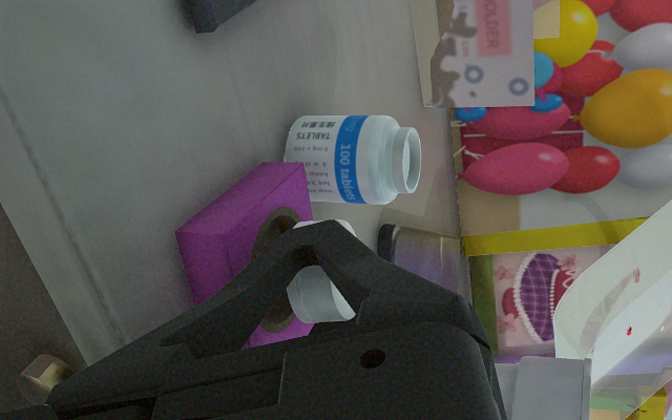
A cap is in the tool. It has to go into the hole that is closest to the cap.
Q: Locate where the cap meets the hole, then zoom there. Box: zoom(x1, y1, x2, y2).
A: zoom(180, 190, 370, 380)
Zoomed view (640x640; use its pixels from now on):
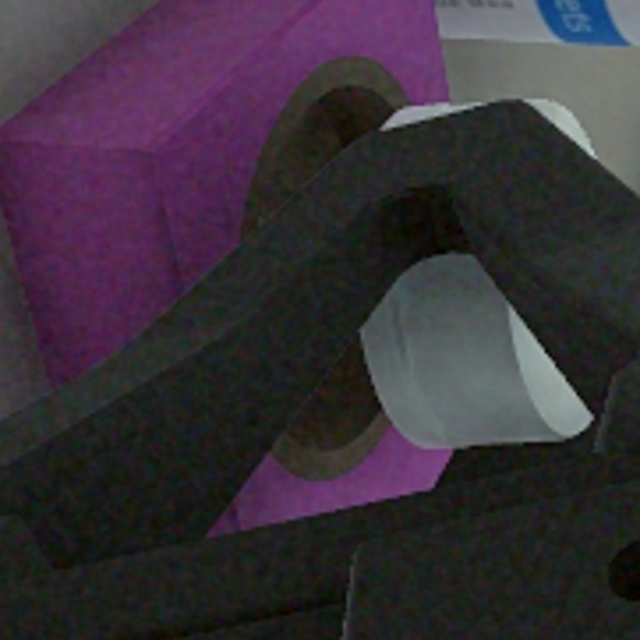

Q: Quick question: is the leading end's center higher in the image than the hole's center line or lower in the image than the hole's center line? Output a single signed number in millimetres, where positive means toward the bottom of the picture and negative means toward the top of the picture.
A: 0.1

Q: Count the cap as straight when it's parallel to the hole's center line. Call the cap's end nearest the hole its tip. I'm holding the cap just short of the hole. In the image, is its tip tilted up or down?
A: Down

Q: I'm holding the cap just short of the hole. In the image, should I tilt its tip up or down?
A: Up

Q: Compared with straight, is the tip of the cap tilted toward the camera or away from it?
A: The tip is tilted 2° toward the camera.

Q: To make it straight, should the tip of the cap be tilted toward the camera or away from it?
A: The tip should be tilted 2° away from the camera.

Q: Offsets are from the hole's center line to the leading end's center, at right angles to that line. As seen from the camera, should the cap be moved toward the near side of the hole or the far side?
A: far

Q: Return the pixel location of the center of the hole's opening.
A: x=345, y=267

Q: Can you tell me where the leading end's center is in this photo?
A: x=426, y=275

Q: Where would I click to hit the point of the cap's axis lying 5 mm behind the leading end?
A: x=483, y=272

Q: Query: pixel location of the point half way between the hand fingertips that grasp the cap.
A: x=501, y=283

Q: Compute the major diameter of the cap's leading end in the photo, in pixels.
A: 341 px

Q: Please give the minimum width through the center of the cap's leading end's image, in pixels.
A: 134 px

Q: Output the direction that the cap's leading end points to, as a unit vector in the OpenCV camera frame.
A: [-0.94, 0.09, 0.34]

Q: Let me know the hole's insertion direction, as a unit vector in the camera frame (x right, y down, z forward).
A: [-0.92, -0.04, 0.39]

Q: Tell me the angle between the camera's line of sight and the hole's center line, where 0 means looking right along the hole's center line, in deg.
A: 62°

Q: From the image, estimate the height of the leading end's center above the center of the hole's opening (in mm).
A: 8.6 mm

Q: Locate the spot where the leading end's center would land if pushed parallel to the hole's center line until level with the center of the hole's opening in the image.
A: x=332, y=267
